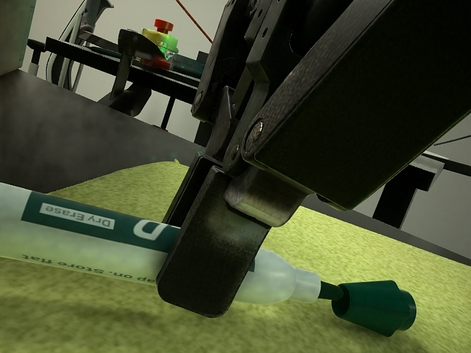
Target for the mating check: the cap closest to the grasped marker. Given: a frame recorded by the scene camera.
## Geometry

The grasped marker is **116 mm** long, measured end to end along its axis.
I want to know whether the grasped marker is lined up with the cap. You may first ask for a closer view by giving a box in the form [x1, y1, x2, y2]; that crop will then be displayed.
[210, 153, 410, 353]
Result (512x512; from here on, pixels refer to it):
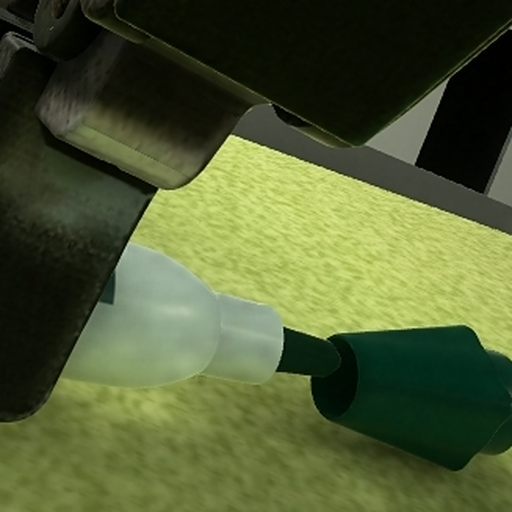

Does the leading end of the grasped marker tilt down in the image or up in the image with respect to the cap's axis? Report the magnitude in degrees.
down, 2 degrees

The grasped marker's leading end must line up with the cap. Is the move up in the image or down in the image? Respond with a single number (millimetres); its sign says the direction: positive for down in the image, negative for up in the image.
+2.1

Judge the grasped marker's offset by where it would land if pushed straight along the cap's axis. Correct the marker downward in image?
Yes

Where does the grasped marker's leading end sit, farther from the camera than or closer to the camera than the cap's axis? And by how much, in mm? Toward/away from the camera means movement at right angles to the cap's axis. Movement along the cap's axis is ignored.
closer, 11.8 mm

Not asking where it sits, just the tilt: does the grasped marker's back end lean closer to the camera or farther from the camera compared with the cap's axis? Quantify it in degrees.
closer, 1 degree

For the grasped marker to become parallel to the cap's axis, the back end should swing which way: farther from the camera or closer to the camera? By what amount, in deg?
farther, 1 degree

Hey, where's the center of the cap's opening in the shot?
(334, 377)

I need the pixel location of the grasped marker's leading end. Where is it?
(337, 361)

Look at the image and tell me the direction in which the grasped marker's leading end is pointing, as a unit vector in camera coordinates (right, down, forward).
[0.90, 0.27, 0.34]

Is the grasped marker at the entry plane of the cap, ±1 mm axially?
no

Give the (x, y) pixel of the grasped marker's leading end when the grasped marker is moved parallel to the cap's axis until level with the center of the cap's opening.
(387, 369)

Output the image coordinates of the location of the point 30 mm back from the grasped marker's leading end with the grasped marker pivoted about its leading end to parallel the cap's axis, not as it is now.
(132, 327)

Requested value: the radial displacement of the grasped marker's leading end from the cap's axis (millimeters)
11.9 mm
